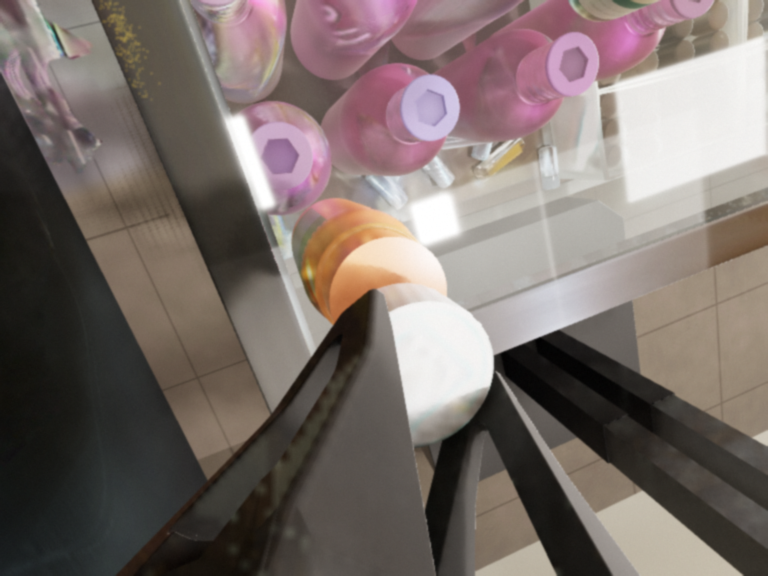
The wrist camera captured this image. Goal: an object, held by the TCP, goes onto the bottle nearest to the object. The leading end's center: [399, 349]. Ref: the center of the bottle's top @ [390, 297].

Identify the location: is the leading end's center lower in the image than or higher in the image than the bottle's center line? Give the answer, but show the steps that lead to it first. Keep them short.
Leading end at [399, 349], bottle at [390, 297]
Gap along the axis ≈ 13.4 mm
Pushed straight on, it lands at [388, 334]
Its miss has a component of 36.9 px toward the bottom of the picture
Scale that way ≈ 2.96 px/mm
Offset = 36.9 / 2.96 = 12.5 mm
Final answer: Lower
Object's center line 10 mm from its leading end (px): [410, 363]
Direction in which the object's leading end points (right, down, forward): [-0.26, -0.25, 0.93]
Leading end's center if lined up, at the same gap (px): [402, 309]
